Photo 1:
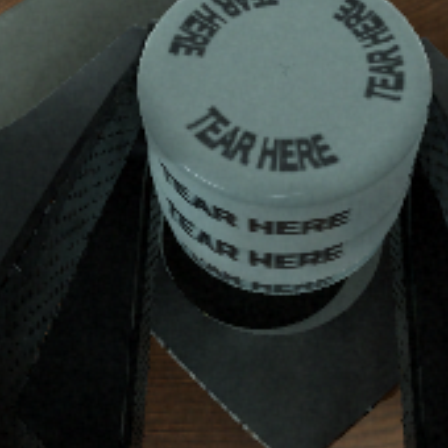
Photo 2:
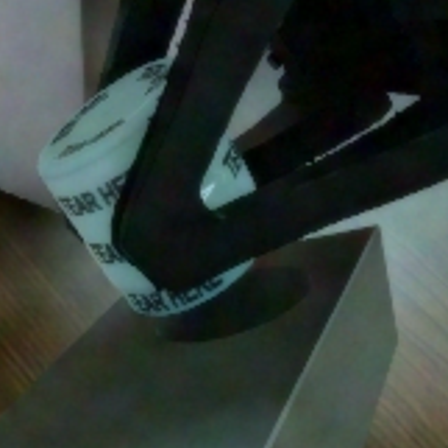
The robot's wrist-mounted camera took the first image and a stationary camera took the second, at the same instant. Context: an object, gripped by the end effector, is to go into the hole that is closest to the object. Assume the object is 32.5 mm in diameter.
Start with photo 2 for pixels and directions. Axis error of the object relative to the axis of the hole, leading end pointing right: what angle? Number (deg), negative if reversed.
12
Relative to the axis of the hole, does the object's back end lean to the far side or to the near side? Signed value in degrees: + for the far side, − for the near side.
-11
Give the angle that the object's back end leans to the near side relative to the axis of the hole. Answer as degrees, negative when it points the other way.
11
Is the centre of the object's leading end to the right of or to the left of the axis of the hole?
left
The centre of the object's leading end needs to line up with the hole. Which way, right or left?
right
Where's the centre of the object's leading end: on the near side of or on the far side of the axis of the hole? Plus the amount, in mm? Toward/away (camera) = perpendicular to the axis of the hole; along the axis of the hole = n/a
near side, 1.7 mm
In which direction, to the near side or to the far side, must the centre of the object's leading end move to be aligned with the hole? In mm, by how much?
far side, 1.7 mm
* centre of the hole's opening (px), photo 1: [272, 228]
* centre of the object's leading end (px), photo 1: [279, 191]
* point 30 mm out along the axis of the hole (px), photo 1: [301, 204]
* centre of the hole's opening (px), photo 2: [231, 302]
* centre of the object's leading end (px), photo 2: [198, 262]
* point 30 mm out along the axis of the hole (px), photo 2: [187, 153]
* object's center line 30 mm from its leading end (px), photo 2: [114, 125]
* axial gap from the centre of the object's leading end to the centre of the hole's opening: 10.6 mm
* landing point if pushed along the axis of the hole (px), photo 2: [213, 311]
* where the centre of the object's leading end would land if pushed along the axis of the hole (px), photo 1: [271, 201]
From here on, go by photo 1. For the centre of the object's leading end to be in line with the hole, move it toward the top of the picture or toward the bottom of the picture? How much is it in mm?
down, 4.4 mm
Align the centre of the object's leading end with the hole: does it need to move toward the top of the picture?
no
